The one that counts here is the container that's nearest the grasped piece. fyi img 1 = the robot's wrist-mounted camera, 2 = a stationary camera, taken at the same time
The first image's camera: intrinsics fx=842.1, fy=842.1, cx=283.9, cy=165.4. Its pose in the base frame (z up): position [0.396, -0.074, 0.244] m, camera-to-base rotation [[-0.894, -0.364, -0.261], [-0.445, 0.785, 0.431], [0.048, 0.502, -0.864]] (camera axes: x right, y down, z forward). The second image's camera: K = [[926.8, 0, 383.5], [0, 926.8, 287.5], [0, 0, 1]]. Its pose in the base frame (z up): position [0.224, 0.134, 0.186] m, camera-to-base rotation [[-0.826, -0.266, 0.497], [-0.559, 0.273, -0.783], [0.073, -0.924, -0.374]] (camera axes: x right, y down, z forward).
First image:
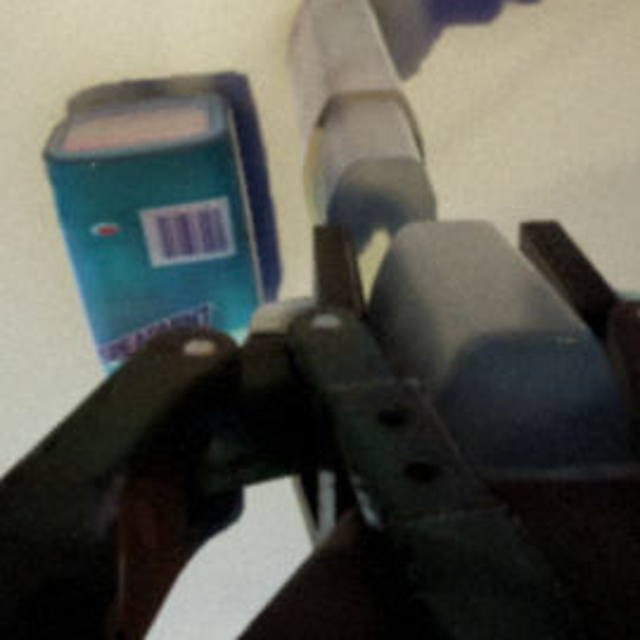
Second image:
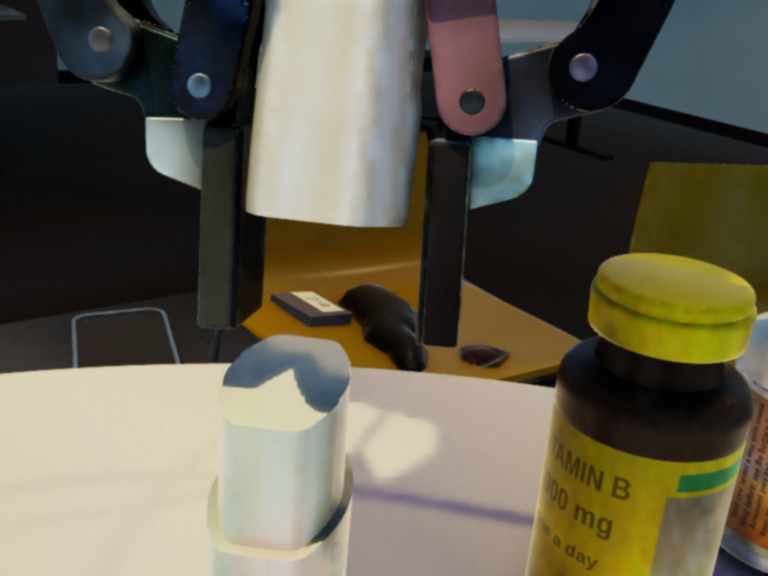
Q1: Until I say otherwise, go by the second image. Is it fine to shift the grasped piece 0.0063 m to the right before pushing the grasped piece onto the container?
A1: Not yet. That move goes the wrong way. Tilt the grasped piece's rear end 3.2° to the left and 15.2° toward the viewer, pivoting on its leading end. Move the grasped piece 0.0063 m to the left. Then slide it straight on.
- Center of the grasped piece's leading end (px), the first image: [443, 341]
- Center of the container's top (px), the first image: [381, 239]
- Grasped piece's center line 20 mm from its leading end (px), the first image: [474, 400]
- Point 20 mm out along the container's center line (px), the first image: [396, 300]
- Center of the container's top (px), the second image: [288, 376]
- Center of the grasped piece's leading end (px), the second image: [328, 217]
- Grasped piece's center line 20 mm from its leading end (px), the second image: [339, 108]
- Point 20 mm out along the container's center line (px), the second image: [291, 283]
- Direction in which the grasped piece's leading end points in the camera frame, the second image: [-0.11, 0.99, 0.11]
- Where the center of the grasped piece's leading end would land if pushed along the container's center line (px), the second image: [319, 377]
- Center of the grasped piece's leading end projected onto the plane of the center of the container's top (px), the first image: [410, 233]
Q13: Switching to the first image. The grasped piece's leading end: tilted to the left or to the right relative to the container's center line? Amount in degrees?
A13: 4.7° left
